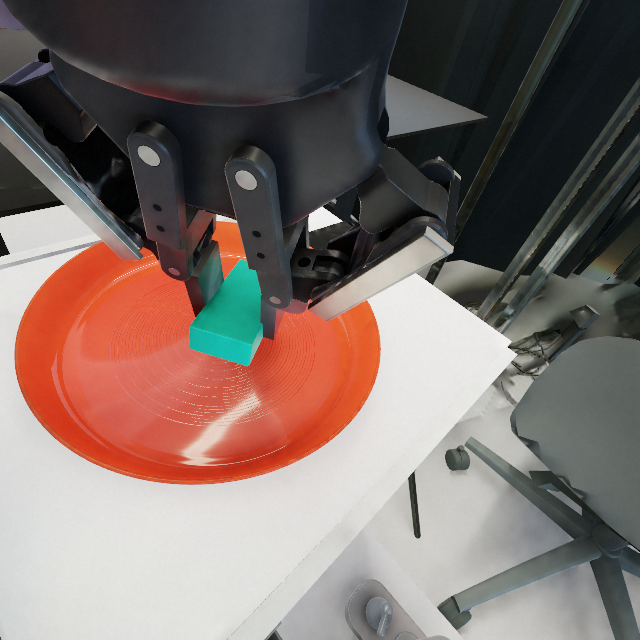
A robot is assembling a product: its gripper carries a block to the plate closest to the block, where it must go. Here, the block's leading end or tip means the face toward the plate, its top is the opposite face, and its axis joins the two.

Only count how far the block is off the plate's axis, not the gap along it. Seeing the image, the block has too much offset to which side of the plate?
The right

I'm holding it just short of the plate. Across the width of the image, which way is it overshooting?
To the right.

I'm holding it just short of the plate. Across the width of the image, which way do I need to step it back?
To the left.

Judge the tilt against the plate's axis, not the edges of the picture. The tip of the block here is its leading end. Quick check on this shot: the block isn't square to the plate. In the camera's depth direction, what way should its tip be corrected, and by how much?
Away from the camera, 5°

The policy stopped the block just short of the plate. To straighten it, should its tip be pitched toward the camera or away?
Its tip should be pitched away from the camera.

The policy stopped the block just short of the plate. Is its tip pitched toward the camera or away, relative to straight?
Its tip is pitched toward the camera.

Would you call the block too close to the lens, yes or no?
Yes

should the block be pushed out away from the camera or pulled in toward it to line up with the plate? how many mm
pushed out away from the camera, 13.4 mm
